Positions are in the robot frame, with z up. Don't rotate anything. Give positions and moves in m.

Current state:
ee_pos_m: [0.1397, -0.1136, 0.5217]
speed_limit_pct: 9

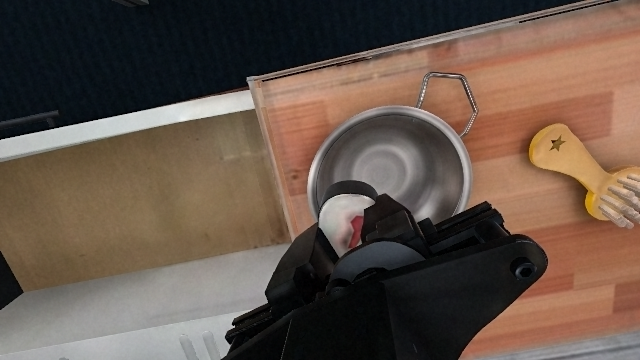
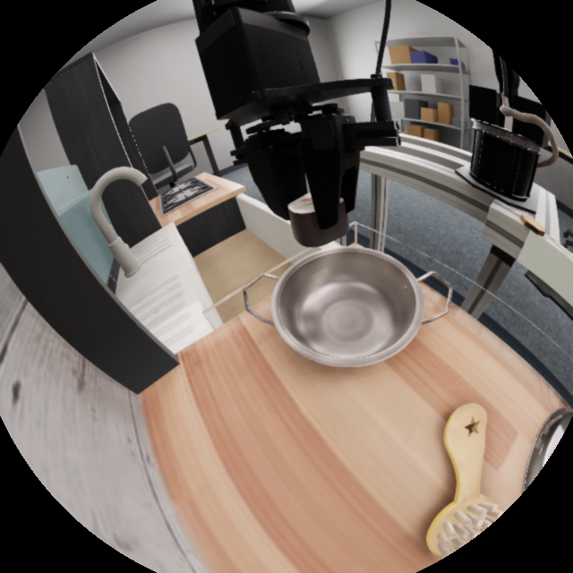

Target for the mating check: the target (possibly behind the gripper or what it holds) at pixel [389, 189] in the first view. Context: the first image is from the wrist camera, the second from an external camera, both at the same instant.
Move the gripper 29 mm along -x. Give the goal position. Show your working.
Now at [0.1397, -0.1136, 0.5217]
Move by [-0.0290, 0.0000, 0.0000]
x: 0.1397 - 0.0290 = 0.1107
y: -0.1136 + 0.0000 = -0.1136
z: 0.5217 + 0.0000 = 0.5217
Answer: [0.1107, -0.1136, 0.5217]
